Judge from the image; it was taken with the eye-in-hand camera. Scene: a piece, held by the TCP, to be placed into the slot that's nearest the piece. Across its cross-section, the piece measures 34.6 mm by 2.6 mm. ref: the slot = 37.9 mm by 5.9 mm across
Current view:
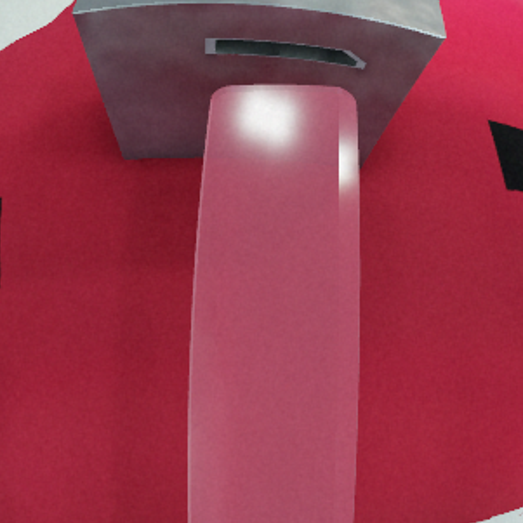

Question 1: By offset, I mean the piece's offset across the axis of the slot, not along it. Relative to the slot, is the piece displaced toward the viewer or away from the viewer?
Toward the viewer

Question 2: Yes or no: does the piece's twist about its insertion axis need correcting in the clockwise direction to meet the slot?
Yes

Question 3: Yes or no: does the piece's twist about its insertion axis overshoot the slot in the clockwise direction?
No
